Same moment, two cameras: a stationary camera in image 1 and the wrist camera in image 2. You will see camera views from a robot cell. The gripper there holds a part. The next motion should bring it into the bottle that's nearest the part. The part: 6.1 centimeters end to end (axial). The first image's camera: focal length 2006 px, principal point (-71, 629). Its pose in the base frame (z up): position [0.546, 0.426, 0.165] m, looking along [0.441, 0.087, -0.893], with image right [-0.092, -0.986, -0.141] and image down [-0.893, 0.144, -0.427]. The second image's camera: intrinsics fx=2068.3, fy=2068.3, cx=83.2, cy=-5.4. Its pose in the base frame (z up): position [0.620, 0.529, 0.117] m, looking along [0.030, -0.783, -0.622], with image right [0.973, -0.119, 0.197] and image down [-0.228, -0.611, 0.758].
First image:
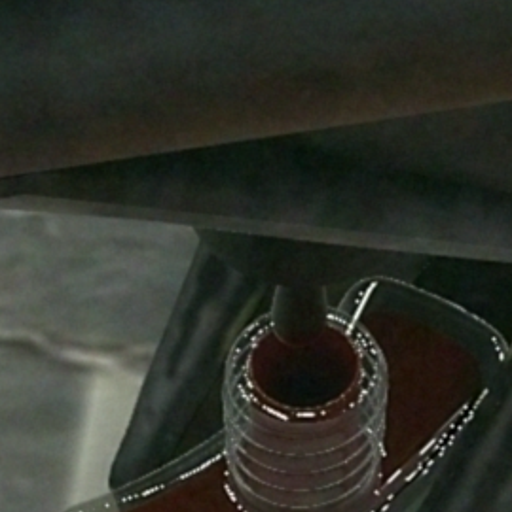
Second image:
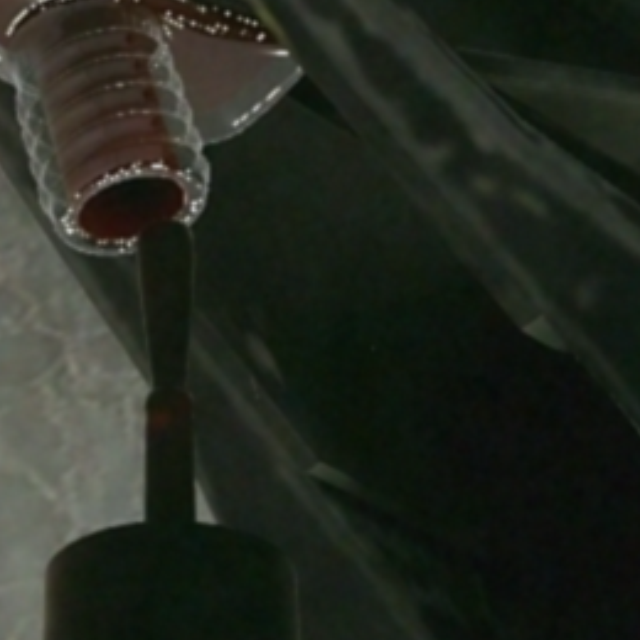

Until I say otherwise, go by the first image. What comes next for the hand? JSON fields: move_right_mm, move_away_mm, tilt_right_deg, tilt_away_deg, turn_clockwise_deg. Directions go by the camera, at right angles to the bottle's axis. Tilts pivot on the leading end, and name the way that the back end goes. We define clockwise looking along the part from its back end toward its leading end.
{"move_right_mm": 0.5, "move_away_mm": -1.8, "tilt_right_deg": 0, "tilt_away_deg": 13, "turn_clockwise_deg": 0}
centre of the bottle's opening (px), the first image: (304, 363)
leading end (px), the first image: (298, 325)
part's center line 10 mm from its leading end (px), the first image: (300, 270)
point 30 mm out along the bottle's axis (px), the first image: (317, 85)
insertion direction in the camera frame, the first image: [0.14, 0.43, 0.89]
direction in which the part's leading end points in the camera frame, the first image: [0.16, 0.22, 0.96]
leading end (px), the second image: (165, 228)
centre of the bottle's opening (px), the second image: (131, 209)
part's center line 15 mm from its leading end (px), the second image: (166, 427)
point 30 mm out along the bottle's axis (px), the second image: (238, 625)
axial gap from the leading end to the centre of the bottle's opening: 2.2 mm
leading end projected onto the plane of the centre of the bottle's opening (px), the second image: (158, 201)
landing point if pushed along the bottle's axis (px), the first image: (298, 342)
